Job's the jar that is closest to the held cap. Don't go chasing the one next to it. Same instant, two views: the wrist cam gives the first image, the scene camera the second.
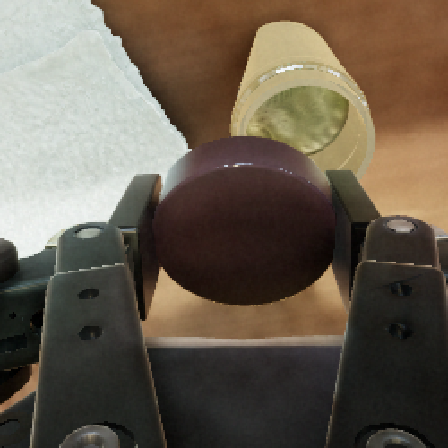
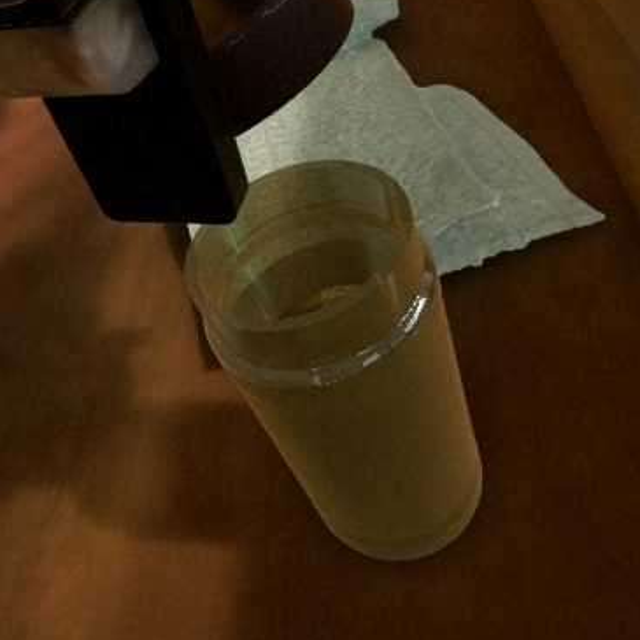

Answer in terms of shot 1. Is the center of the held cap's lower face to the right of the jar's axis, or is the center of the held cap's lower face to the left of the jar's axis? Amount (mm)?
18 mm left
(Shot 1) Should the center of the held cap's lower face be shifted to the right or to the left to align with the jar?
Right
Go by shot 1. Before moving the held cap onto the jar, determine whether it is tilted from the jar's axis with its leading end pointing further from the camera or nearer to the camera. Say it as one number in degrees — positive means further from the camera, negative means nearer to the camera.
-11.0
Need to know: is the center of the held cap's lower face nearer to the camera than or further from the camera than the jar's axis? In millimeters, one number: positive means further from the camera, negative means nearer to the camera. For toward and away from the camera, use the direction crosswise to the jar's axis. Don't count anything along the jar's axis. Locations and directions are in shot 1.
7
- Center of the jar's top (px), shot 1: [305, 145]
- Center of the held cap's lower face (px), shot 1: [244, 209]
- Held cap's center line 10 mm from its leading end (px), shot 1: [244, 236]
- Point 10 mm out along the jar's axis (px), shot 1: [309, 159]
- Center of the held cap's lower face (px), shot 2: [231, 74]
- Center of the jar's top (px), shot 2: [292, 235]
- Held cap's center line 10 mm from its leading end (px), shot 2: [198, 22]
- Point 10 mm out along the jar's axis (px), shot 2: [273, 188]
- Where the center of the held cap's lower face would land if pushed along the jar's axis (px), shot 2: [270, 170]
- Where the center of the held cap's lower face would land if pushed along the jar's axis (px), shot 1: [244, 176]
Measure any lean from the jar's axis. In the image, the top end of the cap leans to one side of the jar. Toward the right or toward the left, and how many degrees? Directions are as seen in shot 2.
Toward the left, 9.9°
